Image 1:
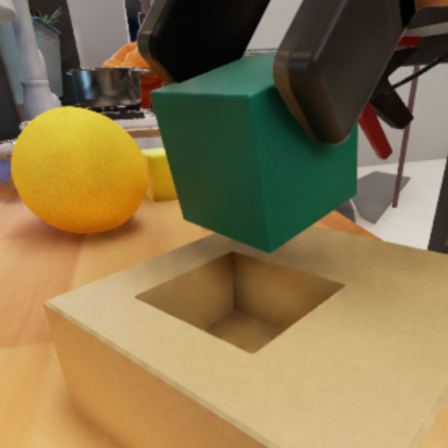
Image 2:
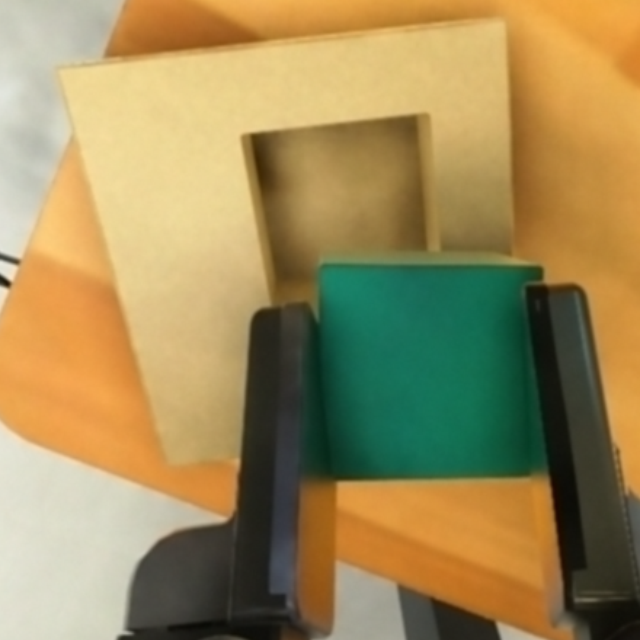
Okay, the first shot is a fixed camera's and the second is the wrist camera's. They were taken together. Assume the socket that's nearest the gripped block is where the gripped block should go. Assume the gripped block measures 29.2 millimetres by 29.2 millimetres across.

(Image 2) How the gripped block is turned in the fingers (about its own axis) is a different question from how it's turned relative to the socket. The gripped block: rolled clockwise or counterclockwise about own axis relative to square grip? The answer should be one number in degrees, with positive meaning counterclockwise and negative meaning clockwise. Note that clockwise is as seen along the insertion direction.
-6
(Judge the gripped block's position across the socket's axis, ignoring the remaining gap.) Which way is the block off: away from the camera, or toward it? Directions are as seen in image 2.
away
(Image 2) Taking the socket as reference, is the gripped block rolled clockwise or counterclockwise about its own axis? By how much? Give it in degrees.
Clockwise, 8 degrees
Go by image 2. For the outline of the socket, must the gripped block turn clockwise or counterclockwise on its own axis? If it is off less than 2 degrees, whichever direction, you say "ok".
Counterclockwise
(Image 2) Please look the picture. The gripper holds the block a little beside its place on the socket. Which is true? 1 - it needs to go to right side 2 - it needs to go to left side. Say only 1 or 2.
2
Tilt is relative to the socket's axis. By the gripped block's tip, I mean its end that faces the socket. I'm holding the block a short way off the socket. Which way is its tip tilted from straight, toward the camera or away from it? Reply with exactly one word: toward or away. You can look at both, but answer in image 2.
away
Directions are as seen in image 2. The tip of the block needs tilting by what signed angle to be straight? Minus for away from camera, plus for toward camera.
+13°
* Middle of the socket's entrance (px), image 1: (240, 290)
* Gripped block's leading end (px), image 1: (267, 208)
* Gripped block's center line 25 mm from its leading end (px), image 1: (252, 94)
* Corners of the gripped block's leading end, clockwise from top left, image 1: (182, 220), (265, 174), (358, 195), (269, 255)
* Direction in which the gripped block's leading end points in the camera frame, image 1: [0.19, 0.78, 0.60]
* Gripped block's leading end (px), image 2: (407, 336)
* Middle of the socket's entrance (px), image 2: (347, 217)
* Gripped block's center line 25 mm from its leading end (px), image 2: (426, 369)
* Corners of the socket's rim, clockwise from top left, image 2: (239, 133), (430, 111), (443, 290), (272, 313)
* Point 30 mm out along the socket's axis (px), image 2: (358, 269)
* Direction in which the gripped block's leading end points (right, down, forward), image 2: [-0.09, -0.20, 0.98]
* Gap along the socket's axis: 11.8 mm
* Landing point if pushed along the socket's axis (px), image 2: (399, 311)
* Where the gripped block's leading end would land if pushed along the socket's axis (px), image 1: (266, 255)
